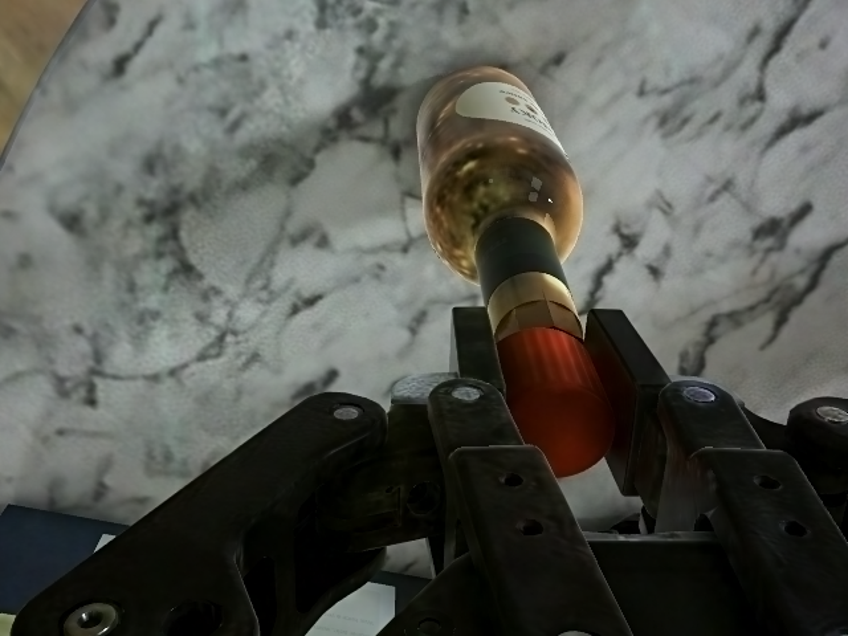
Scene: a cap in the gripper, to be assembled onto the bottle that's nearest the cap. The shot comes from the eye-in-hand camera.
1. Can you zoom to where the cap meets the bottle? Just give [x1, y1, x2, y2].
[390, 290, 640, 540]
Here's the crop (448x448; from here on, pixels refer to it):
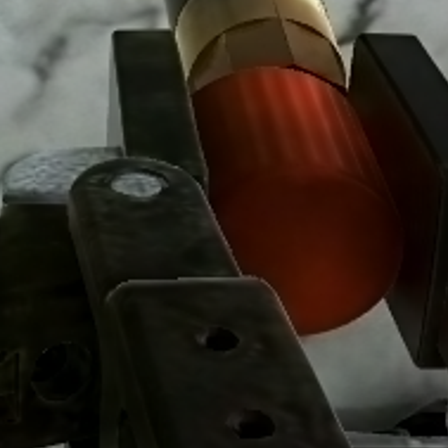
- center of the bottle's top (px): (280, 132)
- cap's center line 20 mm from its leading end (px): (294, 265)
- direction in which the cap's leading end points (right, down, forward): [-0.04, -0.53, 0.85]
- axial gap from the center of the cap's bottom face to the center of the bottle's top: 9.5 mm
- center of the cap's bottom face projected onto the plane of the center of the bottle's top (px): (251, 106)

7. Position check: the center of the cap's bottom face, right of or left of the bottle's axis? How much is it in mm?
left, 2.5 mm

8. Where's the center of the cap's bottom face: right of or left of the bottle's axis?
left

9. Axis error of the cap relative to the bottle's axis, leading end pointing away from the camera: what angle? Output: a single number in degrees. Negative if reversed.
-3

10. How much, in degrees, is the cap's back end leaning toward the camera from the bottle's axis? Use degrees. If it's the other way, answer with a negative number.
-3

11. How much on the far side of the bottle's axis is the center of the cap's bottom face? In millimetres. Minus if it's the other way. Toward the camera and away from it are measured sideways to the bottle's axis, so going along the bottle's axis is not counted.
-4.6
